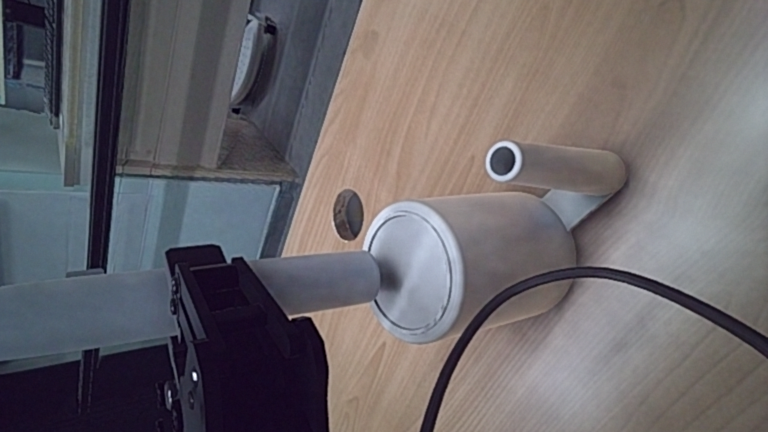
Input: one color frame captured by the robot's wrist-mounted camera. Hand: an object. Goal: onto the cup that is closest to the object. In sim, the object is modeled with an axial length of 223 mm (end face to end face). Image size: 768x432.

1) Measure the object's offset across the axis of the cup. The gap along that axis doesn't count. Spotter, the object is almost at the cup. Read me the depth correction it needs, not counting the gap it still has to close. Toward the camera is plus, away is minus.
+13.1 mm

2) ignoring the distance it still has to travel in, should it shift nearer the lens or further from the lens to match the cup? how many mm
nearer the lens, 13.1 mm

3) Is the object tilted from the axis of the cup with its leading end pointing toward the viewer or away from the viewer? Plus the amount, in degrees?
toward, 11 degrees

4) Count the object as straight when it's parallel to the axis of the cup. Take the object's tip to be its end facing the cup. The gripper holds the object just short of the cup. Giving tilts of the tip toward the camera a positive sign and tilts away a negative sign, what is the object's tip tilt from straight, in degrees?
+11°

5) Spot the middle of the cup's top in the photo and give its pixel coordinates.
(404, 271)

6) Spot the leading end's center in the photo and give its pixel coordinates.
(368, 275)

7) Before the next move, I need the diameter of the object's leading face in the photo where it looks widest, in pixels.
53 px

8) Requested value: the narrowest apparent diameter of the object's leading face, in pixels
25 px

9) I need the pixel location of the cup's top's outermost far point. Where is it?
(360, 278)

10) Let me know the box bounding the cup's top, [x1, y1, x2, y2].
[360, 200, 462, 345]

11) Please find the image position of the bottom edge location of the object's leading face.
(371, 302)

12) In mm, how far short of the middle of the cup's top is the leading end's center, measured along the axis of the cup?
10.7 mm

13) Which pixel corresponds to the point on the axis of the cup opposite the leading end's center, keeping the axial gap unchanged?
(387, 274)
